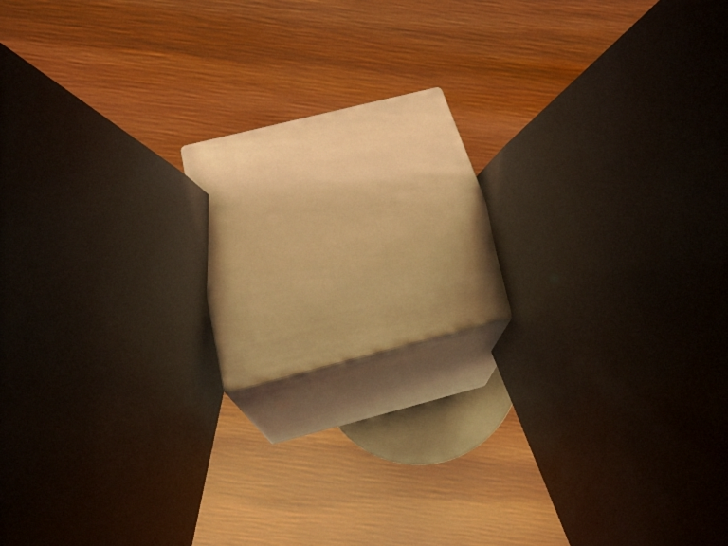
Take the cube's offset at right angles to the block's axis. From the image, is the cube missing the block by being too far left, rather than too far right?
Yes
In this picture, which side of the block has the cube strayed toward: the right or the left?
It has strayed toward the left.
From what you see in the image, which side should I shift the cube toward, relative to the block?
The right
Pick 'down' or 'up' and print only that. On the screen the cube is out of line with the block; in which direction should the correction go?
down
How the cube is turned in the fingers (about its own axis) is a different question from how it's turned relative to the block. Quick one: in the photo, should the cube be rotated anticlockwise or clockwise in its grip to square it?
It should be rotated clockwise in its grip.
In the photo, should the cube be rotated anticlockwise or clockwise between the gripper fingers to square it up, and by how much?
It should be rotated 10° clockwise between the fingers.
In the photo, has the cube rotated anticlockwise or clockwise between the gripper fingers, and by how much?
It has rotated 10° anticlockwise between the fingers.
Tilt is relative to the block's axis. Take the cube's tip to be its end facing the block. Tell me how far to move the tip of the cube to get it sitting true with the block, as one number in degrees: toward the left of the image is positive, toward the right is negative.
2°
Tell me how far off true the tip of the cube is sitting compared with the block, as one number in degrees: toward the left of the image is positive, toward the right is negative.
-2°
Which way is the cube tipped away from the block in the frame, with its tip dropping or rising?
dropping
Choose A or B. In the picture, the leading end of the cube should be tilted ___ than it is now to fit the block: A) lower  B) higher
B
